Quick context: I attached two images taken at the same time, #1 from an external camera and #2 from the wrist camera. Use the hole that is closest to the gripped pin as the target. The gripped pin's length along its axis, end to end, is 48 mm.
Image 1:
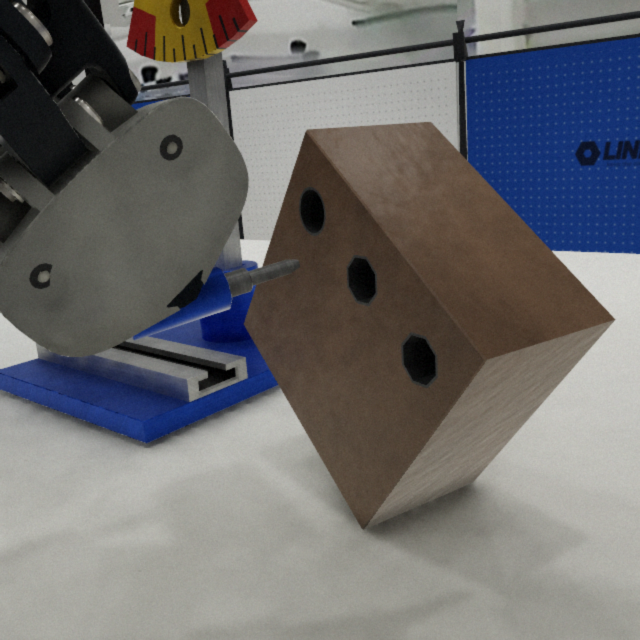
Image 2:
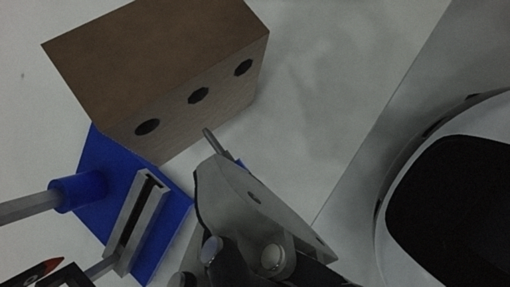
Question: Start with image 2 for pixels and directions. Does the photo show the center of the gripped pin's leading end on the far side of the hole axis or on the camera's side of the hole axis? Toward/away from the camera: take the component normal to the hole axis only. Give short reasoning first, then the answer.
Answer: Image 2: leading end at (204, 128), hole at (198, 95)
Image 1: leading end at (297, 263), hole at (361, 280)
Let g be the gap along the axis, d the offset away from image 2's camera, and s the offset to the right in image 2
s ≈ -7.8 mm
In image 2 it looks 14.1 mm out along the axis: 0.91 g + 0.42 d + 0.01 s = 14.1
In image 1 it looks -7.9 mm across the axis (down is positive): 0.73 d + 0.68 s = -7.9
Solving: g = 17.2 mm, d = -3.6 mm
So: camera's side
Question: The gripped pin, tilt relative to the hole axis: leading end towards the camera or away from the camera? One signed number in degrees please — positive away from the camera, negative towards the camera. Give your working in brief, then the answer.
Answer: Leading end at (204, 128)
10 mm back along its center line: (216, 145)
If it were straight, that would be at (215, 144)
The difference has a component of 0.8 px away from the camera
At about 0.47 px/mm, that's 0.8 / 0.47 = 1.7 mm
Its back end leans asin(1.7 / 10) = 10° that way, so its leading end points towards the camera
So: -10
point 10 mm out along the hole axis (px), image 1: (332, 286)
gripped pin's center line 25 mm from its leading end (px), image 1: (212, 290)
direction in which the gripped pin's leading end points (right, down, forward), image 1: [0.87, -0.31, 0.40]
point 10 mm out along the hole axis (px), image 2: (209, 110)
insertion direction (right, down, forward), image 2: [-0.61, -0.78, 0.14]
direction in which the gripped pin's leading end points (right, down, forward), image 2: [-0.59, -0.81, -0.03]
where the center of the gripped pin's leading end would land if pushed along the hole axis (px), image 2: (184, 102)
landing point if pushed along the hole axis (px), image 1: (349, 254)
